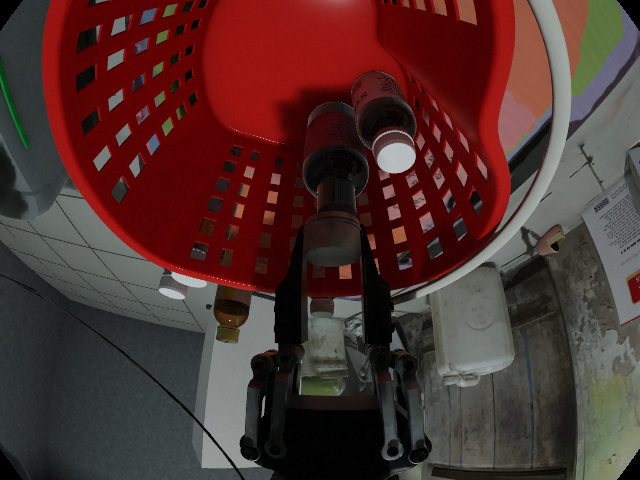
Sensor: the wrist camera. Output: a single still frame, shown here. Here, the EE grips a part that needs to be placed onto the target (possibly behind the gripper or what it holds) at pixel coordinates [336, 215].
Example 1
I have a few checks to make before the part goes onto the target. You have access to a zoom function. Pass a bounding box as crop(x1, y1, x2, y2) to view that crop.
crop(280, 180, 380, 280)
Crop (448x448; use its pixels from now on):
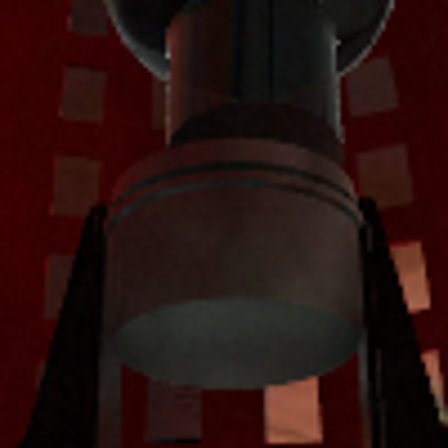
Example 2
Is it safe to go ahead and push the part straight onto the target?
Not yet. Swing the part's back end 8.0° closer to the camera, pivoting on its leading end. Move the part 2.5 mm right and 1.5 mm farther from the camera. Then push it straight on.
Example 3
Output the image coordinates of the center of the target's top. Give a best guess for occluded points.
[253, 160]
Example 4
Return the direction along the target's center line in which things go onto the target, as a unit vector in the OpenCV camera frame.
[0.02, -0.84, 0.55]
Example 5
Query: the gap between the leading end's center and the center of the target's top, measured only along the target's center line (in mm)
7.0
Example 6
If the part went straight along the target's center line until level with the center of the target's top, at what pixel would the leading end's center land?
[233, 152]
